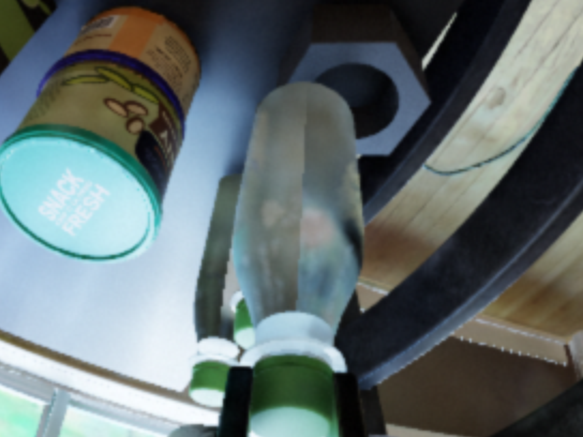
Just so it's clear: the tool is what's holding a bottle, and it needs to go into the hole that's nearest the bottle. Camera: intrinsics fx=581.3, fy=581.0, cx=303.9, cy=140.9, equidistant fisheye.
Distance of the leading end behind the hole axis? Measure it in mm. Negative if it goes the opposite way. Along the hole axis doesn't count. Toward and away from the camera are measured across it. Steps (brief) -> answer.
Leading end at [304, 126], hole at [353, 102]
Gap along the axis ≈ 31.7 mm
Pushed straight in, it lands at [306, 90]
Its miss has a component of 11.8 px toward the viewer
Scale that way ≈ 1.54 px/mm
Offset = 11.8 / 1.54 = 7.7 mm
=> -7.7
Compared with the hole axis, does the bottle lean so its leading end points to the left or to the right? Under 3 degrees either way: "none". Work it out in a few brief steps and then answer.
Leading end at [304, 126]
50 mm back along its center line: [301, 187]
If it were straight, that would be at [299, 197]
The difference has a component of 2.0 px to the right
At about 2.37 px/mm, that's 2.0 / 2.37 = 0.8 mm
Its back end leans asin(0.8 / 50) = 1° that way, so its leading end points to the left
=> none
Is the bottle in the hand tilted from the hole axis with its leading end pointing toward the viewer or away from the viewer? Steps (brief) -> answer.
If it were straight, the bottle would be seen about 37° from end-on
It's seen about 31° from end-on
Its back end leans 37 - 31 = 6° toward the viewer, so its leading end points away from the viewer
=> away
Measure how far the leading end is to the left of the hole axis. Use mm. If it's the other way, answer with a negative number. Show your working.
Leading end at [304, 126], hole at [353, 102]
Gap along the axis ≈ 31.7 mm
Pushed straight in, it lands at [306, 90]
Its miss has a component of 46.9 px to the left
Scale that way ≈ 1.86 px/mm
Offset = 46.9 / 1.86 = 25.2 mm
=> 25.2
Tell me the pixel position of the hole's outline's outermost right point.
[399, 103]
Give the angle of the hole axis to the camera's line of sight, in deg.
35
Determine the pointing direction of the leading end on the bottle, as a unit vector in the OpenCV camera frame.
[0.02, -0.53, 0.85]
